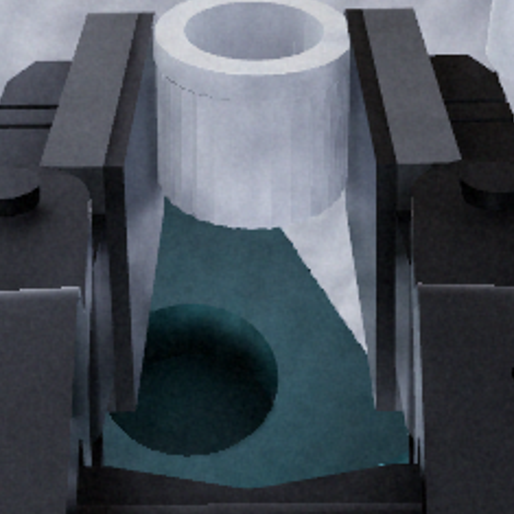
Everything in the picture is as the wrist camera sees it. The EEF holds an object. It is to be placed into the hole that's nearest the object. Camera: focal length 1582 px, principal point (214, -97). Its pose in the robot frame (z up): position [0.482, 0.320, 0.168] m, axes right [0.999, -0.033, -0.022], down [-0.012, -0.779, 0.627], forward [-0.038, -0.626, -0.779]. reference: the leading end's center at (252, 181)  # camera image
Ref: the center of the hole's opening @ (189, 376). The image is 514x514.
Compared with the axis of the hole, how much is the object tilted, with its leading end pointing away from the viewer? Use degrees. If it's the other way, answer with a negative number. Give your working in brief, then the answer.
If it were straight, the object would be seen about 41° from end-on
It's seen about 60° from end-on
Its tail end leans 60 - 41 = 19° away from the viewer, so its leading end points toward the viewer
So: -19
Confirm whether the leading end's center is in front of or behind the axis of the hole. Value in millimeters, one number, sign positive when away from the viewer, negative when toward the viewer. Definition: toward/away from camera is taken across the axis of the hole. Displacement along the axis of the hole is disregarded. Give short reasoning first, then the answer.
Leading end at (252, 181), hole at (189, 376)
Gap along the axis ≈ 33.3 mm
Pushed straight in, it lands at (251, 379)
Its miss has a component of 3.9 px toward the viewer
Scale that way ≈ 7.64 px/mm
Offset = 3.9 / 7.64 = 0.5 mm
So: -0.5
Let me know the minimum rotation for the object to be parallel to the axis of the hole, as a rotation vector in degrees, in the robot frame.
[18, 0, 0]
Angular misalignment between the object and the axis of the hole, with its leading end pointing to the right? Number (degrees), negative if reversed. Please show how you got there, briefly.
Leading end at (252, 181)
10 mm back along its center line: (253, 91)
If it were straight, that would be at (252, 111)
The difference has a component of 1.8 px to the right
At about 10.4 px/mm, that's 1.8 / 10.4 = 0.2 mm
Its tail end leans asin(0.2 / 10) = 1° that way, so its leading end points to the left
So: -1
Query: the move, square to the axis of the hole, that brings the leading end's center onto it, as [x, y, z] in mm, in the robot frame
[-7.0, 0.1, -0.3]
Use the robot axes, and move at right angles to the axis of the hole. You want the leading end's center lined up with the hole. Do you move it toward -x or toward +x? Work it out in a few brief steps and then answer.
Move to the right ≈ -7.0 mm, along [1.00, -0.02, -0.04]
Move away from the viewer ≈ 0.5 mm, along [-0.04, 0.00, -1.00]
x: -7.0 × 1.0 + 0.5 × -0.04 = -7.0 mm
So: -x
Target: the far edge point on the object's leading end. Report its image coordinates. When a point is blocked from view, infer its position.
(249, 135)
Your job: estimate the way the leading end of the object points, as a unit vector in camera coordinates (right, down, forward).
[0.00, 0.94, 0.35]
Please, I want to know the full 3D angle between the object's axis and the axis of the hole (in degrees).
18 degrees
